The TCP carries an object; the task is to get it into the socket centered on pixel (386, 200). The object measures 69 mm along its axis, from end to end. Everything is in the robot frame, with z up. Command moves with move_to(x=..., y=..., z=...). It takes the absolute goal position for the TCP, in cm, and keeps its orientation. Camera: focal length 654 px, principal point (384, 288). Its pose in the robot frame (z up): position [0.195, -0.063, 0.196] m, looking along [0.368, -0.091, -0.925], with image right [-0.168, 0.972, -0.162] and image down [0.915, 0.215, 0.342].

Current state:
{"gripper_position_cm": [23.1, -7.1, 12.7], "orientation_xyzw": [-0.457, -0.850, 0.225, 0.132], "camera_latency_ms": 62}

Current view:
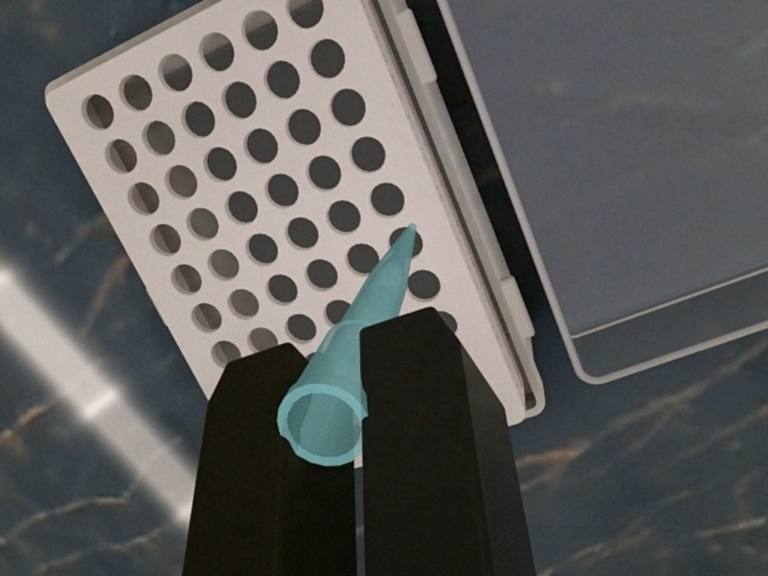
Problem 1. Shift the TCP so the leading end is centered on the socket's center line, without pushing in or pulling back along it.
move_to(x=23.1, y=-7.9, z=12.7)

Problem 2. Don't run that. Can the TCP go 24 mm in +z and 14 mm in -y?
move_to(x=23.1, y=-8.5, z=15.1)
